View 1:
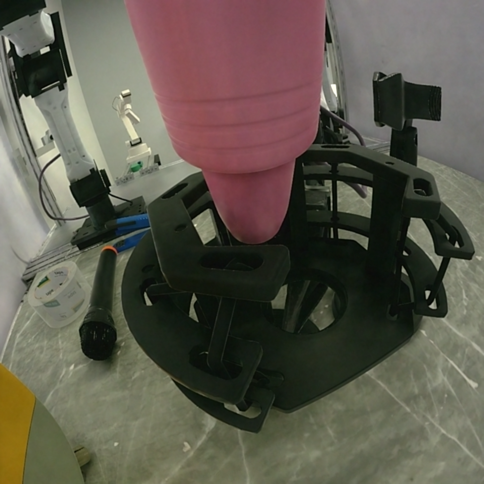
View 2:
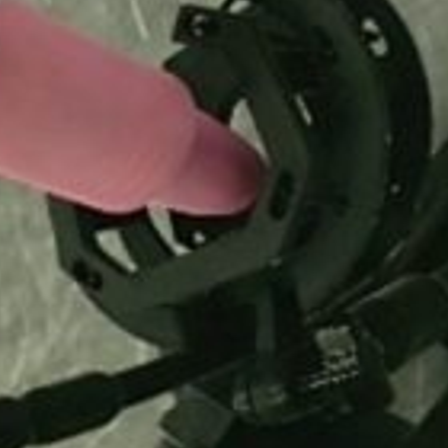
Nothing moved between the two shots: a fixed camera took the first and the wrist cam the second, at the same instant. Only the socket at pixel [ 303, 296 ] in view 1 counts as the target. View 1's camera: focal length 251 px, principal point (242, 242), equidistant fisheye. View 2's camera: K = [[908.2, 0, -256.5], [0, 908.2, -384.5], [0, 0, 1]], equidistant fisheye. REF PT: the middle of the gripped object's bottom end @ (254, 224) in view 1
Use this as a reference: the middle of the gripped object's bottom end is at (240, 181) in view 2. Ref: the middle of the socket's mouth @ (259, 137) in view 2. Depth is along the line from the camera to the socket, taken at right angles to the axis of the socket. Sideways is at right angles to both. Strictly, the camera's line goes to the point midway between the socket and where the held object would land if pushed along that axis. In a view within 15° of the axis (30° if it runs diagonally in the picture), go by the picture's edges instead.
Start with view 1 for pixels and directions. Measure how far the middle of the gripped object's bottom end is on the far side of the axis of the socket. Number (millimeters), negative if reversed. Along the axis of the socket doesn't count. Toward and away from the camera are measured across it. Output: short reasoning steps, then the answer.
View 1: leading end at (254, 224), socket at (303, 296)
View 2: leading end at (240, 181), socket at (259, 137)
Let g be the gap along the axis, d the offset away from view 1's camera, and s the offset to the right in view 1
s ≈ -13.3 mm
In view 1 it looks 23.5 mm out along the axis: 0.66 g + 0.75 d + 0.08 s = 23.5
In view 2 it looks 9.7 mm across the axis (down is positive): 0.99 d - 0.12 s = 9.7
Solving: g = 27.9 mm, d = 8.2 mm
=> 8.2

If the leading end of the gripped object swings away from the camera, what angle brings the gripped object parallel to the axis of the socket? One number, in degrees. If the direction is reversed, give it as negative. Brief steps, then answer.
If it were straight, the gripped object would be seen about 59° from end-on
It's seen about 37° from end-on
Its rear end leans 59 - 37 = 22° nearer to the camera, so its leading end points further from the camera
=> -22

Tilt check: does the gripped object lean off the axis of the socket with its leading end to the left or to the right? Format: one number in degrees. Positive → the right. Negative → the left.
-5
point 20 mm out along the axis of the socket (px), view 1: (301, 253)
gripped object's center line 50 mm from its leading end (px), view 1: (235, 66)
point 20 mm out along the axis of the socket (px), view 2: (215, 146)
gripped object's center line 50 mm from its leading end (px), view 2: (92, 124)
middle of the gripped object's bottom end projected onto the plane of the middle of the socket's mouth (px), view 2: (301, 165)
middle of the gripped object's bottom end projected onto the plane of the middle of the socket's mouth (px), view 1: (266, 285)
